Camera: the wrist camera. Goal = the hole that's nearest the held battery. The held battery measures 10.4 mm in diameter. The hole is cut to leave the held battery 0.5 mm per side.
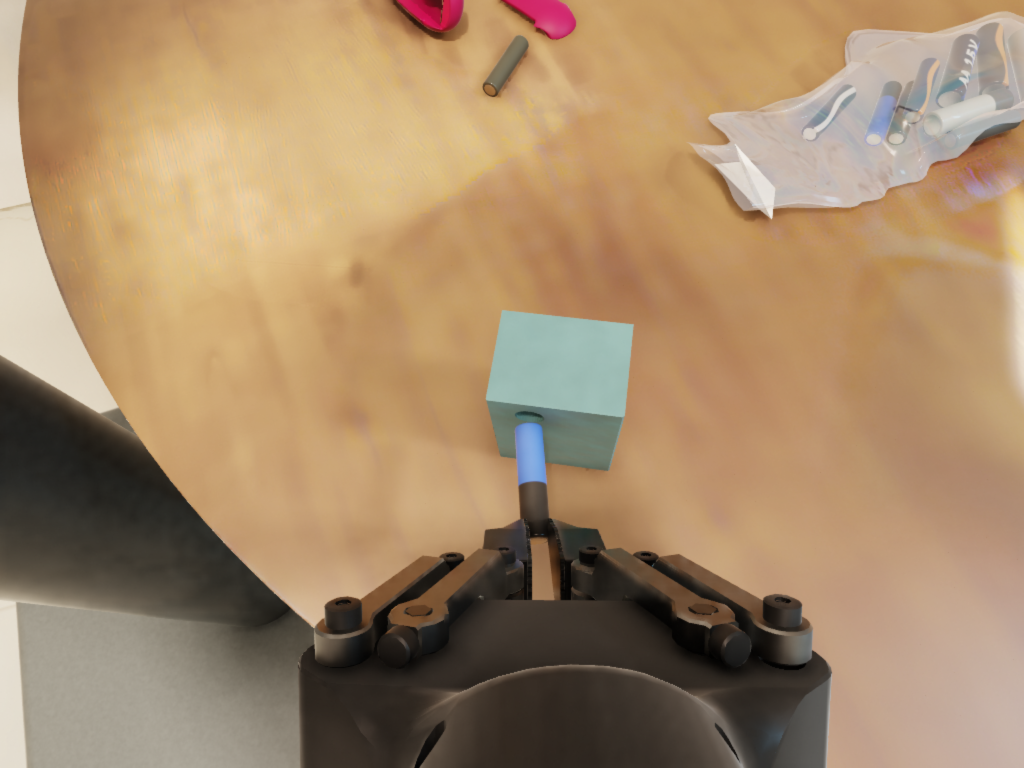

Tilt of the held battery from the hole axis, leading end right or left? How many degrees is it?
Left, 12 deg

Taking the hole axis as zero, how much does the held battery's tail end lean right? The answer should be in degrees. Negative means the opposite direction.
12

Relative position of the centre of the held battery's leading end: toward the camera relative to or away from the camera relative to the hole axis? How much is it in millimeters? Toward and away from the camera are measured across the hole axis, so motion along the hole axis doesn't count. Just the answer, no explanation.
0 mm

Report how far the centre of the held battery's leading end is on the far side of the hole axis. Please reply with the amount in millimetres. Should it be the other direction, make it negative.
0

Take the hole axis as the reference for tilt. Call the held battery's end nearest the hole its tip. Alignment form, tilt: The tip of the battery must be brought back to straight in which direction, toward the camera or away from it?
The tip must be brought back 7° toward the camera.

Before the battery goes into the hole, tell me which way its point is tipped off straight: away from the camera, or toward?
Away
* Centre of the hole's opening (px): (529, 416)
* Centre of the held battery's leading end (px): (528, 425)
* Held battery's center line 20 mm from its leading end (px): (531, 475)
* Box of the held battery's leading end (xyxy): [514, 419, 541, 431]
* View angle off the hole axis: 70 deg
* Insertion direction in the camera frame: [0.16, -0.91, 0.38]
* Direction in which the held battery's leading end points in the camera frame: [-0.05, -0.87, 0.49]
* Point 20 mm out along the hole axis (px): (521, 467)
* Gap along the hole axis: 3 mm
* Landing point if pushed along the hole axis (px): (529, 417)
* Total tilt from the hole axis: 14 deg
